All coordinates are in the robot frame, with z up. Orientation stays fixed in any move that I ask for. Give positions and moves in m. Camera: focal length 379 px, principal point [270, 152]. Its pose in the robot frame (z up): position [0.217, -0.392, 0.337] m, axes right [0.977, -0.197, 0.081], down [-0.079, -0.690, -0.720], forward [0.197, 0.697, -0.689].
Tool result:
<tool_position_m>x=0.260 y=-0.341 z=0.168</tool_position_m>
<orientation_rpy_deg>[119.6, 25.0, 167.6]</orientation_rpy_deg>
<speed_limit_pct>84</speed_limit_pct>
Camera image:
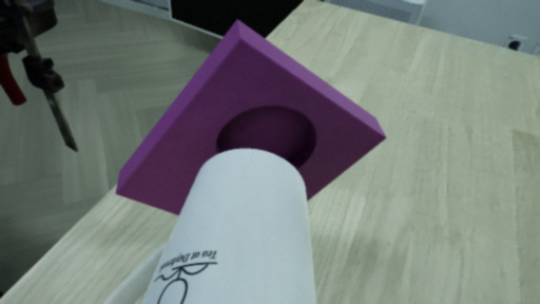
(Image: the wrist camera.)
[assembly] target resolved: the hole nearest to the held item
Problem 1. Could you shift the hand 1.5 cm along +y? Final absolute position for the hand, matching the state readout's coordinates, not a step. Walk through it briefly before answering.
Now at x=0.260 y=-0.341 z=0.168
Move by x=0.000 y=0.015 z=0.000
x: 0.260 + 0.000 = 0.260
y: -0.341 + 0.015 = -0.326
z: 0.168 + 0.000 = 0.168
So: x=0.260 y=-0.326 z=0.168
